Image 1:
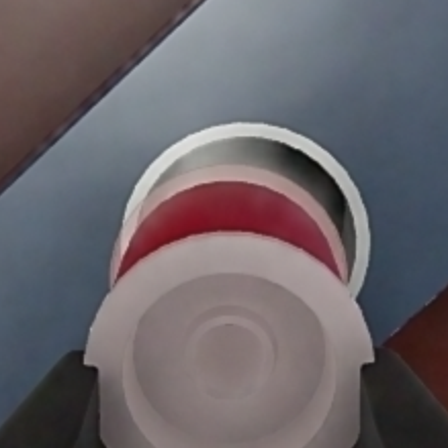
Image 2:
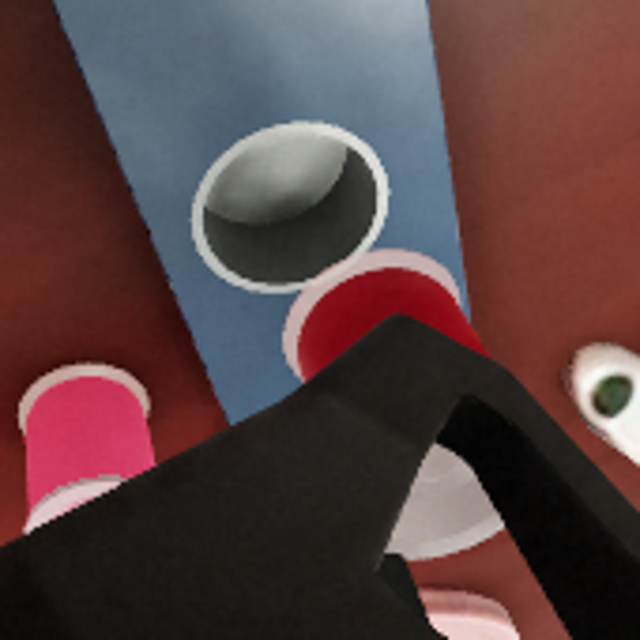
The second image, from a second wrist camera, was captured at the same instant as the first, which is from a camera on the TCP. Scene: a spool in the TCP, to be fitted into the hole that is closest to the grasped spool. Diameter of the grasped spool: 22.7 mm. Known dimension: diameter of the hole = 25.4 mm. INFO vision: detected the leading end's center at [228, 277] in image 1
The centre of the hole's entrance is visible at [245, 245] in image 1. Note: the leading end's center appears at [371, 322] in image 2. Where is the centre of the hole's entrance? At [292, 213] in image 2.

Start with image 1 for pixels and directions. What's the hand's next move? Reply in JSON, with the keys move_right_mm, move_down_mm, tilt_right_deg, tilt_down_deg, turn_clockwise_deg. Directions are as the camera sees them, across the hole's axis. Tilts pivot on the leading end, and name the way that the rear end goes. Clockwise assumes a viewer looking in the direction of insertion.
{"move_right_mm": 2.0, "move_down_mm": 3.5, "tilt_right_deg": 0, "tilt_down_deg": 0, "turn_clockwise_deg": 0}
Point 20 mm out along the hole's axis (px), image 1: [248, 295]
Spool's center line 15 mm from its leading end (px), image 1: [229, 325]
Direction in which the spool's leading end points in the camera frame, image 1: [-0.01, -0.22, 0.98]
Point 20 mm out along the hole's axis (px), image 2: [329, 300]
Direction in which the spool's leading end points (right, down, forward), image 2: [-0.27, -0.65, 0.72]
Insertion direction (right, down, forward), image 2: [-0.27, -0.65, 0.71]
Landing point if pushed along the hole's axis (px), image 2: [319, 209]
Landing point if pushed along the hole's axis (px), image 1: [228, 215]
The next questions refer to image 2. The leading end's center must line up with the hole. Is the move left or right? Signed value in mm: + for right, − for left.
-3.7
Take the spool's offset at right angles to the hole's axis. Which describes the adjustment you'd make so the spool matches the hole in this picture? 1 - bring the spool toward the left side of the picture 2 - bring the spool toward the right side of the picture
1
